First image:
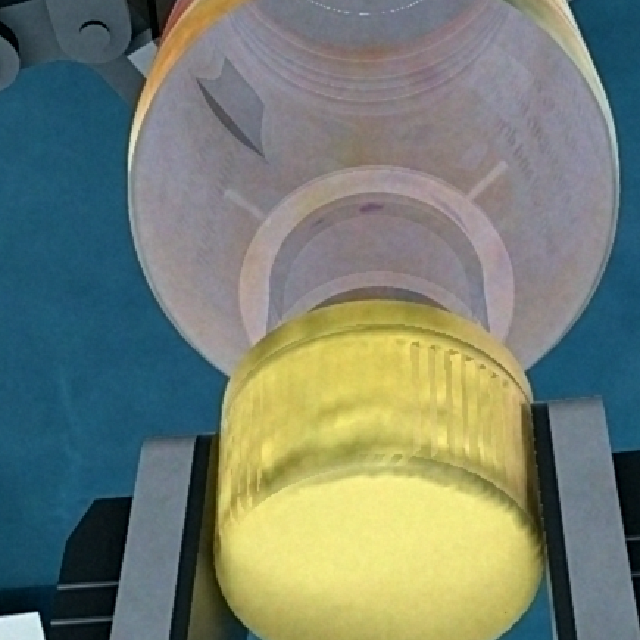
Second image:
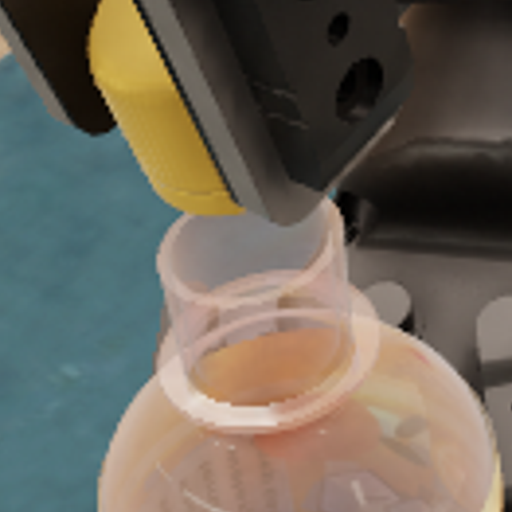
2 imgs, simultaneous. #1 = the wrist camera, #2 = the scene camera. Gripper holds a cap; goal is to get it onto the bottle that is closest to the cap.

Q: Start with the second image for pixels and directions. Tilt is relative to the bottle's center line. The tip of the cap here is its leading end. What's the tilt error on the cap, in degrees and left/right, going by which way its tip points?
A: 12° right
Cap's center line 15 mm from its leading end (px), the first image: (379, 533)
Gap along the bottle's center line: 0.017 m
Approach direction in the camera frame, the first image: [0.00, -0.44, 0.90]
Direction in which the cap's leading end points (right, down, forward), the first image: [-0.01, -0.64, 0.76]
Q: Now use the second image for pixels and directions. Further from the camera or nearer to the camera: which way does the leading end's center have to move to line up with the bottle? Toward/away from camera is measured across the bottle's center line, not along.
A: Nearer
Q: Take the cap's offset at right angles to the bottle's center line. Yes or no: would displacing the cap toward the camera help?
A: Yes
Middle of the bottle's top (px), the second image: (248, 241)
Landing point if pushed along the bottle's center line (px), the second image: (274, 223)
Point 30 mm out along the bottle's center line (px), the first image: (379, 533)
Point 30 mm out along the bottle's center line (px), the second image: (211, 38)
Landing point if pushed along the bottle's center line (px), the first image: (377, 340)
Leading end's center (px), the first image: (378, 419)
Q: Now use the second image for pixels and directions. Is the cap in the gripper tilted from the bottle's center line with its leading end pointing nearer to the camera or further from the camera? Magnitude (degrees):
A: 7 degrees further
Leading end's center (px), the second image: (257, 116)
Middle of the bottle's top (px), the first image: (378, 377)
